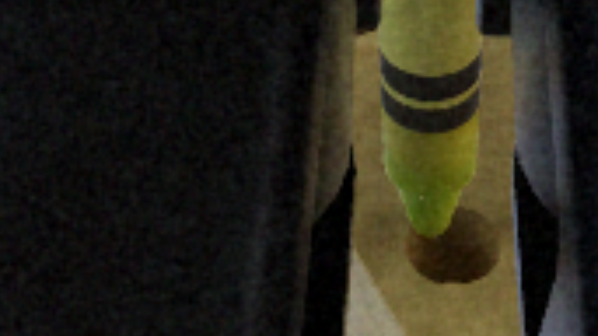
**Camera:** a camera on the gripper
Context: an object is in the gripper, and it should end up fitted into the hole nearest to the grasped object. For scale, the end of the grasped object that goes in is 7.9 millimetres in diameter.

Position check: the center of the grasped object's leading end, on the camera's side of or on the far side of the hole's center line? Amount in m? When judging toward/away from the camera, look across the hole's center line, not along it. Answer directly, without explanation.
0.0001 m to the far side
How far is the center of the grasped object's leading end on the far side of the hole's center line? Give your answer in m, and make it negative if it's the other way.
+0.0001
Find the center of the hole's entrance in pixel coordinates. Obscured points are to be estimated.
(453, 245)
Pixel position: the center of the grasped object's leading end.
(430, 228)
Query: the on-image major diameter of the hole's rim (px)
97
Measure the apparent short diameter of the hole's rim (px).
78
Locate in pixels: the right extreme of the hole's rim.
(501, 245)
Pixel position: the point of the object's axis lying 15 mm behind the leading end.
(430, 116)
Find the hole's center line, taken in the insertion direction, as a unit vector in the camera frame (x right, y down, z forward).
[0.00, 0.72, 0.70]
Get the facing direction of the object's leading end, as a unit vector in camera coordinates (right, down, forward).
[0.00, 0.71, 0.70]
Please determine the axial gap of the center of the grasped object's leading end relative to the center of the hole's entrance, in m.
0.0023
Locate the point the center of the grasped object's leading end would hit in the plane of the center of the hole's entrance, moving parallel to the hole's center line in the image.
(430, 244)
